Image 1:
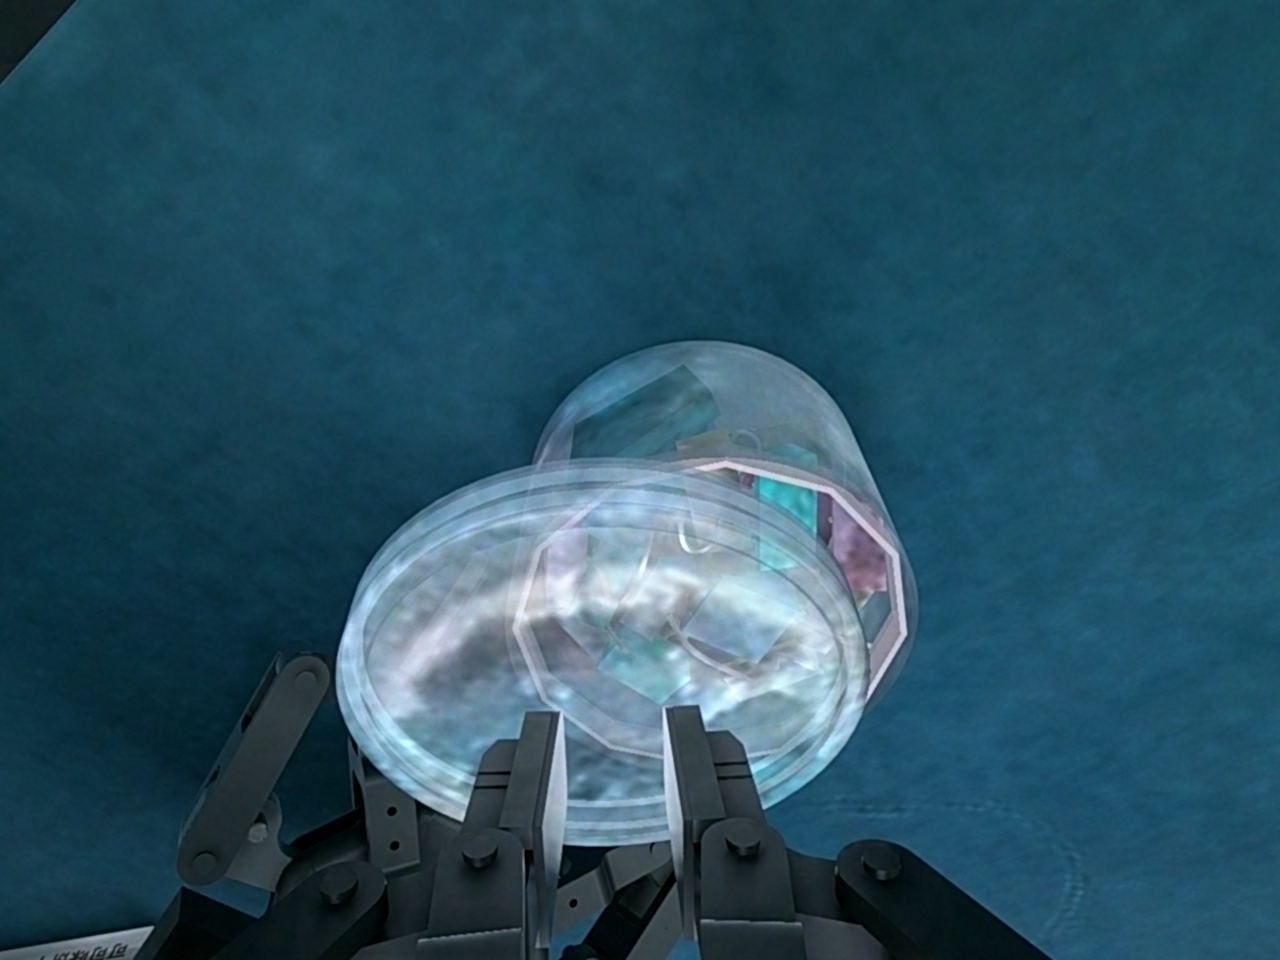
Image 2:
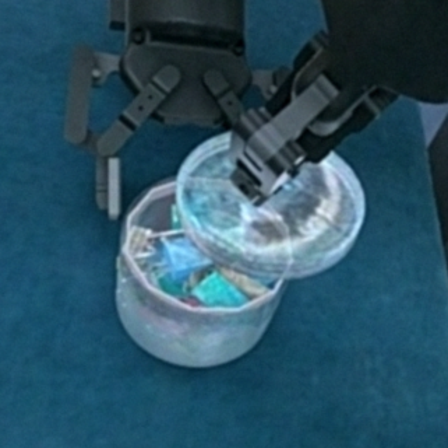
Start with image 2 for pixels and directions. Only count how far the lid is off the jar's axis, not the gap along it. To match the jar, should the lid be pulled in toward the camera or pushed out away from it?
Pulled in

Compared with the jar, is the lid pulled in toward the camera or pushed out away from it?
Pushed out

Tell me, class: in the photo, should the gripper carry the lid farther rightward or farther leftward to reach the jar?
It should carry it farther leftward.

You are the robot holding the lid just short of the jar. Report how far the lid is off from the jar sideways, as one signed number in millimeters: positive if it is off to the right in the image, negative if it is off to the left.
+25.1 mm

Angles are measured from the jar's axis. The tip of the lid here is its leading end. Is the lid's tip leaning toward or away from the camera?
It's leaning toward the camera.

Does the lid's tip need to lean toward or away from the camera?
It needs to lean away from the camera.

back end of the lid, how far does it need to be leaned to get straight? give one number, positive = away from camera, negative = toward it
-2°

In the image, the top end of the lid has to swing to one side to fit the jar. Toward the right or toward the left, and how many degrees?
Toward the right, 6°

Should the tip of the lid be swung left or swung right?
It should be swung left.

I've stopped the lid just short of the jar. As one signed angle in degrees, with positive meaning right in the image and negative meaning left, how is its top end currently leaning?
-6°
